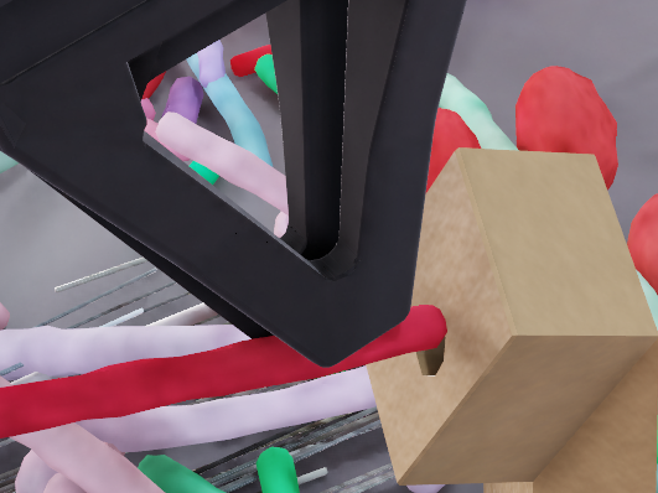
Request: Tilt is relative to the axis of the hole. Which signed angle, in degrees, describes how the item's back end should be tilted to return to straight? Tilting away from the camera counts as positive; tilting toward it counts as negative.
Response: +4°
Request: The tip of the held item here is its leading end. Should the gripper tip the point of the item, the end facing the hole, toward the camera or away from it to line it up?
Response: Toward the camera
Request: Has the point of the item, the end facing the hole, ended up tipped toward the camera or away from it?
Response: Away from it
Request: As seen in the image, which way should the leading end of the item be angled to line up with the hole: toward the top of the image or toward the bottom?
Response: bottom
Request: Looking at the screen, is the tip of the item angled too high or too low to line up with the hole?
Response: Too high
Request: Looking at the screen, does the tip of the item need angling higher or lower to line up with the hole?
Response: Lower
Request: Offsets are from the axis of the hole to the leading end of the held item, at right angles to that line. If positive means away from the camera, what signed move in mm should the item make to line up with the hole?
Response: +7.0 mm
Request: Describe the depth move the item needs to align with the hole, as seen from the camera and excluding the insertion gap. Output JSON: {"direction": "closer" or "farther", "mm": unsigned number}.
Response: {"direction": "farther", "mm": 7.0}
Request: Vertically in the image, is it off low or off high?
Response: High
